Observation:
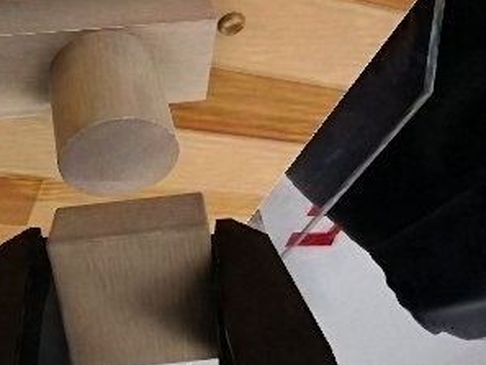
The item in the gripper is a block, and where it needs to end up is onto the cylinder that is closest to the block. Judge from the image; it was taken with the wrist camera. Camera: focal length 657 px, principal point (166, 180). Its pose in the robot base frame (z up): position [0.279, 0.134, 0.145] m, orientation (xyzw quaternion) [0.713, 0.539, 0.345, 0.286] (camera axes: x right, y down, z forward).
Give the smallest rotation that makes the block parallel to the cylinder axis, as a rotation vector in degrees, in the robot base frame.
[-3, 30, 0]

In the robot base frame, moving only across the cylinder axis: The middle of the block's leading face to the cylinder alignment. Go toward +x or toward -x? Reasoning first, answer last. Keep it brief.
Move to the right ≈ 0.0 mm, along [0.13, 0.99, 0.00]
Move away from the viewer ≈ 2.4 mm, along [0.99, -0.13, 0.00]
x: 0.0 × 0.13 + 2.4 × 0.99 = 2.4 mm
Final answer: +x

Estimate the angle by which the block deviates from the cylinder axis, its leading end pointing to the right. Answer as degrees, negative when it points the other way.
6

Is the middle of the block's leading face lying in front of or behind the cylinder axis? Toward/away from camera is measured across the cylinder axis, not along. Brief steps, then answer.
Leading end at (138, 264), cylinder at (119, 160)
Gap along the axis ≈ 30.3 mm
Pushed straight on, it lands at (118, 154)
Its miss has a component of 6.6 px toward the viewer
Scale that way ≈ 2.68 px/mm
Offset = 6.6 / 2.68 = 2.5 mm
Final answer: in front

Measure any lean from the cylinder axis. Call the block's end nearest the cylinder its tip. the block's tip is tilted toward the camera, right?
no

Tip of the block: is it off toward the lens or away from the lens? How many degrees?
Away from the lens, 29°

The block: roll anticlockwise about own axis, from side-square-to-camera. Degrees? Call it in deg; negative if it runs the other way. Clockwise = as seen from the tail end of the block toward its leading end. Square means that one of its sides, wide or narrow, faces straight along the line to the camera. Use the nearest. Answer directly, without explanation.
9

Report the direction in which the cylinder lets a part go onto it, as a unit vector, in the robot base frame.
[0.00, 0.00, -1.00]
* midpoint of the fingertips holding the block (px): (136, 266)
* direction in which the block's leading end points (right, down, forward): [-0.02, -0.40, 0.91]
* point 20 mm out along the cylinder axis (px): (132, 229)
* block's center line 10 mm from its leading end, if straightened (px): (146, 307)
